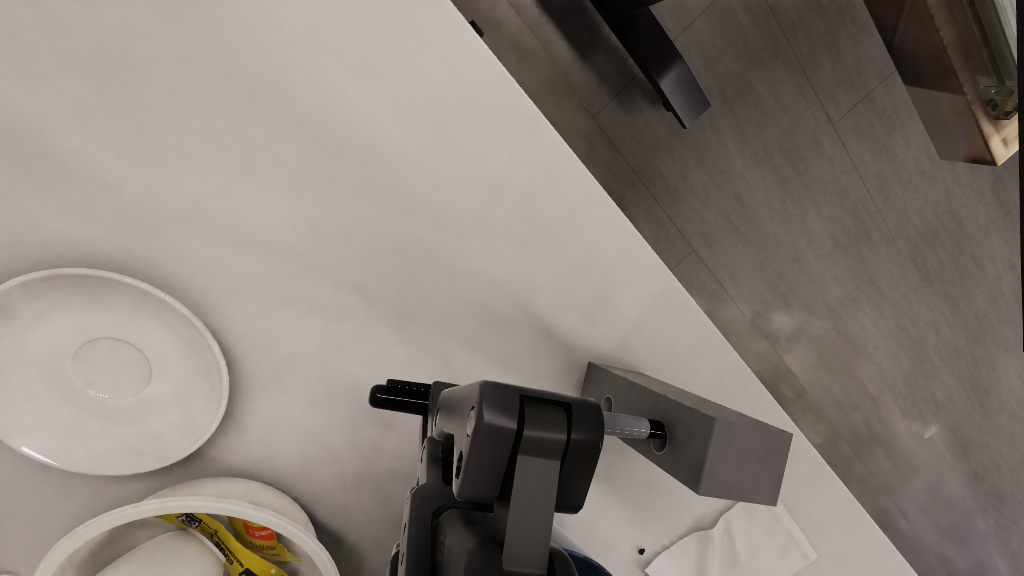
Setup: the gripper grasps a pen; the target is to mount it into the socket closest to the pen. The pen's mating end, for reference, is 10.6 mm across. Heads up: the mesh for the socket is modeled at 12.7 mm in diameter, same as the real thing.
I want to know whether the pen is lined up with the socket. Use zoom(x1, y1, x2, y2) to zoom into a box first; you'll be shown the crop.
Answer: zoom(560, 400, 680, 520)
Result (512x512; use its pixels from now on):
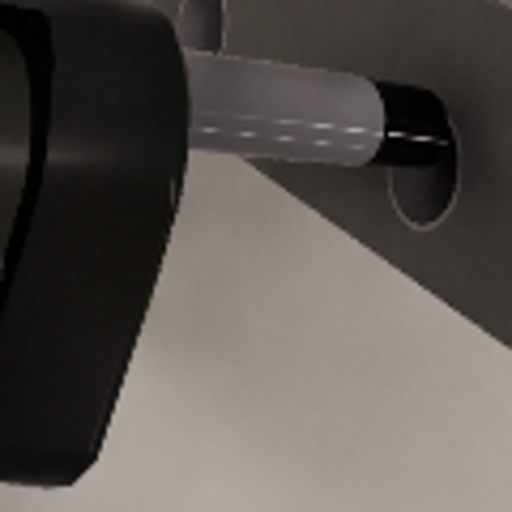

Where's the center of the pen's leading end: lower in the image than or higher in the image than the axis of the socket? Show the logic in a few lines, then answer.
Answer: Leading end at [426, 128], socket at [423, 166]
Gap along the axis ≈ 1.4 mm
Pushed straight in, it lands at [436, 130]
Its miss has a component of 37.8 px up in the image
Scale that way ≈ 9.08 px/mm
Offset = 37.8 / 9.08 = 4.2 mm
Answer: Higher

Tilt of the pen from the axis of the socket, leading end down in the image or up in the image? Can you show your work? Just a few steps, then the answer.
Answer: Leading end at [426, 128]
20 mm back along its center line: [278, 110]
If it were straight, that would be at [273, 100]
The difference has a component of 9.3 px down in the image
At about 9.32 px/mm, that's 9.3 / 9.32 = 1.0 mm
Its rear end leans asin(1.0 / 20) = 3° that way, so its leading end points up in the image
Answer: Up

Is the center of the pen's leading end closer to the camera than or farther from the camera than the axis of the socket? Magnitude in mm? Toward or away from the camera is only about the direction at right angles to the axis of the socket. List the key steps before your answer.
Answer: Leading end at [426, 128], socket at [423, 166]
Gap along the axis ≈ 1.4 mm
Pushed straight in, it lands at [436, 130]
Its miss has a component of 9.5 px closer to the camera
Scale that way ≈ 5.4 px/mm
Offset = 9.5 / 5.4 = 1.8 mm
Answer: Closer, 1.8 mm

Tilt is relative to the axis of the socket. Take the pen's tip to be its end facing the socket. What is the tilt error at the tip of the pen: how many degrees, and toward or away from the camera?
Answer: 3° away from the camera

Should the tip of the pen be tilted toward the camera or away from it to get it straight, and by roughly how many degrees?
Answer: Toward the camera, 3°
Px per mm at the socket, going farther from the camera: 5.4
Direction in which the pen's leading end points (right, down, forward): [0.92, 0.20, 0.34]
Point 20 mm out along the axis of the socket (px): [271, 139]
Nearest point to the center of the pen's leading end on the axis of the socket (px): [413, 164]
